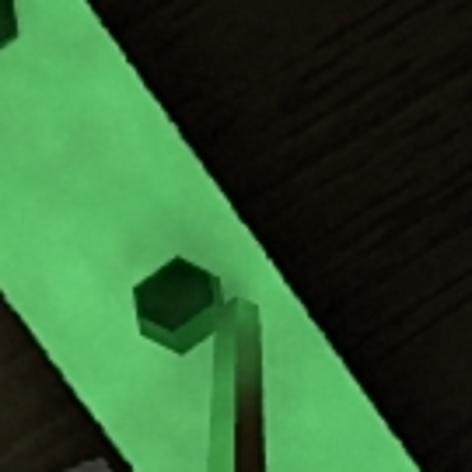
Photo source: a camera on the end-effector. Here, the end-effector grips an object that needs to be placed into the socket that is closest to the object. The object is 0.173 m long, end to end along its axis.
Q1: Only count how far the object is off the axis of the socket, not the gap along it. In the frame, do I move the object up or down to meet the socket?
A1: up
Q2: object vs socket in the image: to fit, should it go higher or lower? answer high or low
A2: high
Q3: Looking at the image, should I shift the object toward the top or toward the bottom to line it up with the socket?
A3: Shift it toward the top of the image.
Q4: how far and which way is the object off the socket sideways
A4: 5.4 mm right
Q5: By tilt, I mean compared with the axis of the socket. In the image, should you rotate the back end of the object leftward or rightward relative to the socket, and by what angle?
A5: Rightward, 4°
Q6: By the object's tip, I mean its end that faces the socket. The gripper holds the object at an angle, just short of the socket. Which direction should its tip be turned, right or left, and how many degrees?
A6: Left, 4 degrees
